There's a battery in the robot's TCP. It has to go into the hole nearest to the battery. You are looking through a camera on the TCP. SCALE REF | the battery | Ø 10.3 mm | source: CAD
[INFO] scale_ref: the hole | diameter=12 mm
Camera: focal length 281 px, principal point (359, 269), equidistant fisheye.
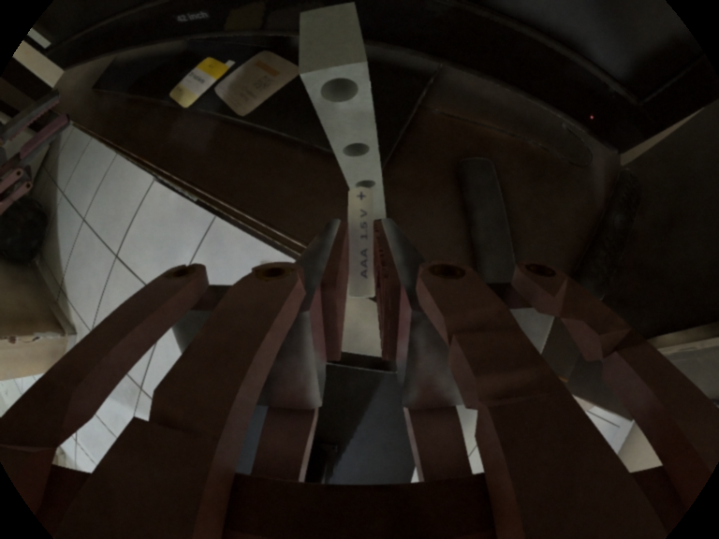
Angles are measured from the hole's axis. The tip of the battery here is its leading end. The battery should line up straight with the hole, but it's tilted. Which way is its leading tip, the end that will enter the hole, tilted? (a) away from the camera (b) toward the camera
a
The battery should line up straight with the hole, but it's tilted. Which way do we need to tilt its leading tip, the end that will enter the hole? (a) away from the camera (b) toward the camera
b
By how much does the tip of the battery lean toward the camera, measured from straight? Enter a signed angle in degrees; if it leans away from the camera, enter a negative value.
-2°
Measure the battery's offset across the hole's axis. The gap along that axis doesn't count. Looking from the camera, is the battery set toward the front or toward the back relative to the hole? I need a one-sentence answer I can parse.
It is set toward the front.
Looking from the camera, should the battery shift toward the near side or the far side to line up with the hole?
Far side
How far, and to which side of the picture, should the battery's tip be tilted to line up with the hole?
6° to the left
